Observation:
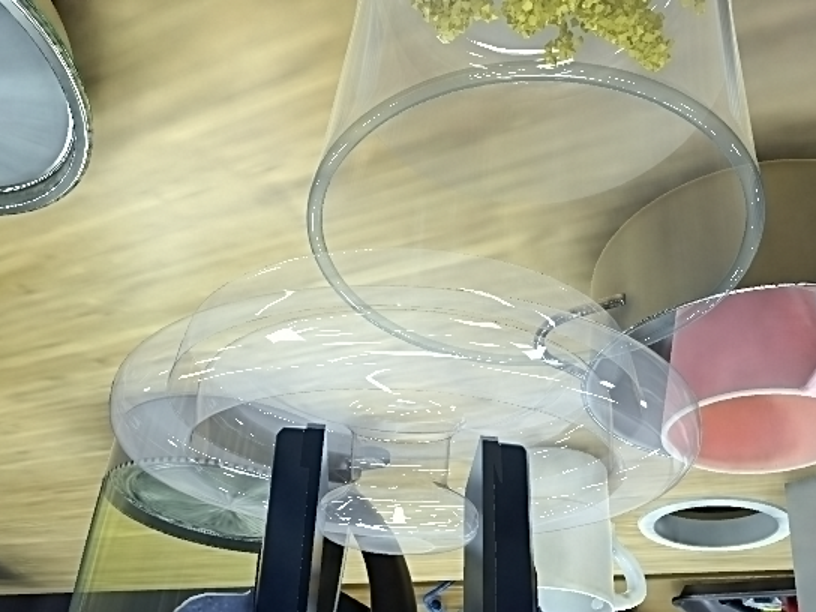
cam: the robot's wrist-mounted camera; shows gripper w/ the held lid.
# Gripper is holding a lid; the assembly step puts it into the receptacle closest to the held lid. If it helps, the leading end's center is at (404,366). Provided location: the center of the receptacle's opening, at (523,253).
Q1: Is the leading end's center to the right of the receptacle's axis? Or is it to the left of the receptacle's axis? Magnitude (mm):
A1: 19.3 mm left

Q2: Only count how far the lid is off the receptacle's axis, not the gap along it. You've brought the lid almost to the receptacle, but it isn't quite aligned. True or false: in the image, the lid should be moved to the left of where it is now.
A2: False

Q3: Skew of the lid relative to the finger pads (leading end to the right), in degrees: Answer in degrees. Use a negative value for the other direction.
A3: 0

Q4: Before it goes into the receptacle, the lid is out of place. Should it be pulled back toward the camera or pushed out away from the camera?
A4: Pushed out

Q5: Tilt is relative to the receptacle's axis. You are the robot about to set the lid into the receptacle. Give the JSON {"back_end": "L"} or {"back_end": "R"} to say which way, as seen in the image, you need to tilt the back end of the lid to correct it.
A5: {"back_end": "L"}

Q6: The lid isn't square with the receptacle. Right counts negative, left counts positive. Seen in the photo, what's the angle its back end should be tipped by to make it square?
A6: 3°

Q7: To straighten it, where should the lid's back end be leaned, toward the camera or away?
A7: It should be leaned toward the camera.

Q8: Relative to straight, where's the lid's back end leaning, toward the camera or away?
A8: It's leaning away from the camera.
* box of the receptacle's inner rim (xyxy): [319, 83, 747, 362]
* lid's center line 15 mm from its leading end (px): (400,452)
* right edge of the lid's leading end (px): (624,372)
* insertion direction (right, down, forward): [0.12, -0.89, 0.44]
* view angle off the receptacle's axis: 51°
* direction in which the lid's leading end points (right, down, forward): [0.06, -0.93, 0.35]
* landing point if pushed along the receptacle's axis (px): (425,198)
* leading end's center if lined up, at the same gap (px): (514,416)
